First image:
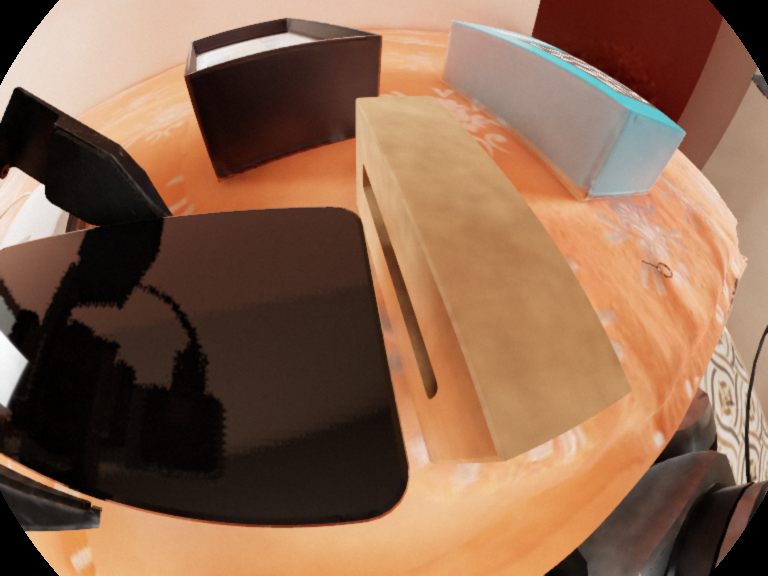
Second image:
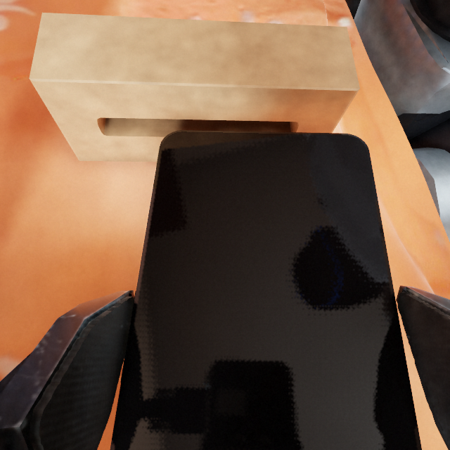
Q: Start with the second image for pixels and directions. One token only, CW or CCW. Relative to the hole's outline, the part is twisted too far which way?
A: CCW
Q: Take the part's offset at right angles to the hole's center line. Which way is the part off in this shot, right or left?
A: It's off to the right.
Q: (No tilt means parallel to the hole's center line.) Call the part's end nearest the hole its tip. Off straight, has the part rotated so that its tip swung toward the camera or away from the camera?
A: Away from the camera
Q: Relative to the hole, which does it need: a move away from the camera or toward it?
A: away
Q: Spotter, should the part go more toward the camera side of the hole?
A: No
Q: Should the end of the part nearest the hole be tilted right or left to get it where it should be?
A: left
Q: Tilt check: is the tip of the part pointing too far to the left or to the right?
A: right
